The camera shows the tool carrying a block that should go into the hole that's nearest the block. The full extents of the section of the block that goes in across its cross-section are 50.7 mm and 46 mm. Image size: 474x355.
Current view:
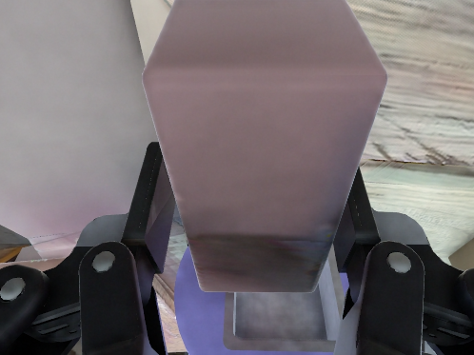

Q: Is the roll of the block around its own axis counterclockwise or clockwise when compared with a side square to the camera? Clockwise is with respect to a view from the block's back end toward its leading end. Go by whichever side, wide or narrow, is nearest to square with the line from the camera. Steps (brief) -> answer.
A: Across its leading end, its midline runs from x=205, y=238 to x=306, y=238
Square to the camera, that would run from x=206, y=236 to x=306, y=241
So it's rolled about 3° counterclockwise
=> Counterclockwise
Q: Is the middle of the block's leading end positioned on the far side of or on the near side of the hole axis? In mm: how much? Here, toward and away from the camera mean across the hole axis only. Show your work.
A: Leading end at x=256, y=238, hole at x=283, y=281
Gap along the axis ≈ 25.6 mm
Pushed straight in, it lands at x=254, y=266
Its miss has a component of 10.5 px to the far side
Scale that way ≈ 1.9 px/mm
Offset = 10.5 / 1.9 = 5.5 mm
=> Far side, 5.5 mm
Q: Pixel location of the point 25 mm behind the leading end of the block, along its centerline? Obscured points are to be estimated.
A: x=257, y=204
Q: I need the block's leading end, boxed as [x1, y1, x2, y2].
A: [200, 195, 314, 294]
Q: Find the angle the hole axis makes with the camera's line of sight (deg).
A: 25 degrees
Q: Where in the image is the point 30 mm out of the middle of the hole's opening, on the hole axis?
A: x=289, y=249
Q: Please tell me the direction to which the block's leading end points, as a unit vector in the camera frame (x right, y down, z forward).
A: [0.01, 0.68, 0.73]
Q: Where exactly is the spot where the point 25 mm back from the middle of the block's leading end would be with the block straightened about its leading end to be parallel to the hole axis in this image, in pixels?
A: x=257, y=204
